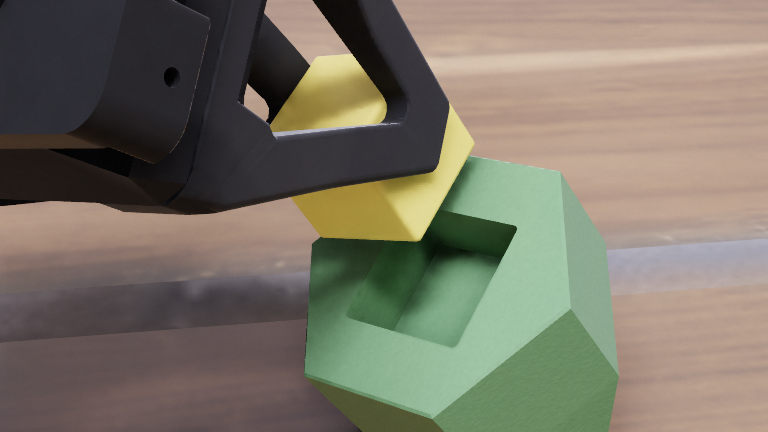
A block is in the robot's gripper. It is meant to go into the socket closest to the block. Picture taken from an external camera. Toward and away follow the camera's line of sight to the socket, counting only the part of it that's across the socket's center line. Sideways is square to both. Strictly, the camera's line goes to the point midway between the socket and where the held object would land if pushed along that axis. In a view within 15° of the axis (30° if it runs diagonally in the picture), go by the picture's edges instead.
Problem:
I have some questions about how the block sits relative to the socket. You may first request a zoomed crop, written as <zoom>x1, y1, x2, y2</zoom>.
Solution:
<zoom>190, 0, 590, 400</zoom>
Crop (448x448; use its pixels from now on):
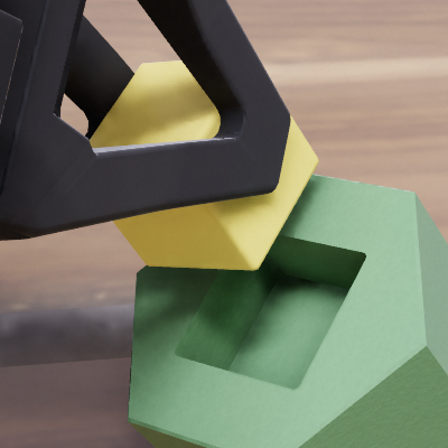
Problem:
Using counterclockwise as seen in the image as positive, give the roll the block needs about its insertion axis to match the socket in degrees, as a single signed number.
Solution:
-5.9
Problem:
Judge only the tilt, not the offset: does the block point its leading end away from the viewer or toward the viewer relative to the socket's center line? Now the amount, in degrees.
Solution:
toward, 9.4 degrees
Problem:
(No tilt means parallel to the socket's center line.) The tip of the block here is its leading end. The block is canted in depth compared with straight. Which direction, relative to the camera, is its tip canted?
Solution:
Toward the camera
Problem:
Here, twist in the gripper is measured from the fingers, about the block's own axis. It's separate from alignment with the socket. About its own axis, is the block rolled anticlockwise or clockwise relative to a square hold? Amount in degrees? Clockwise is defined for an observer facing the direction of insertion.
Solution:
anticlockwise, 1.2 degrees
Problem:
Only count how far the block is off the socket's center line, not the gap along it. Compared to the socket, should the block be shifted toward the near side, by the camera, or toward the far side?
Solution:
Toward the near side, 17 mm.
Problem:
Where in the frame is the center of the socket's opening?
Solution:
[269, 304]
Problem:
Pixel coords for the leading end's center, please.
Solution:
[233, 214]
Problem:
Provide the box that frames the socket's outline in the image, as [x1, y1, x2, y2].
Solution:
[172, 227, 368, 390]
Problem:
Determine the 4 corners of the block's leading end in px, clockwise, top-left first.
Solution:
[211, 162], [322, 160], [259, 273], [146, 268]
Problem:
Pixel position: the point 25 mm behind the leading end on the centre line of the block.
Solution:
[164, 116]
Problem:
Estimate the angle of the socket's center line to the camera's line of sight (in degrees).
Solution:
42.4 degrees
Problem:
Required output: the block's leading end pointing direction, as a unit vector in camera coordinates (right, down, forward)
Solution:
[0.48, 0.66, 0.58]
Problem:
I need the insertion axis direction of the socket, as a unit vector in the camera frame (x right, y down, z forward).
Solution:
[0.45, 0.55, 0.70]
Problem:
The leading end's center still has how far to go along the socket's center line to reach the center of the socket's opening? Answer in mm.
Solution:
6 mm
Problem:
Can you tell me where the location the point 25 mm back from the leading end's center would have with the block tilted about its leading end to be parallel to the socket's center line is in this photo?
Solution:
[167, 131]
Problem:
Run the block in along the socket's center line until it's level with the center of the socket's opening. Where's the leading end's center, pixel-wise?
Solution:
[247, 232]
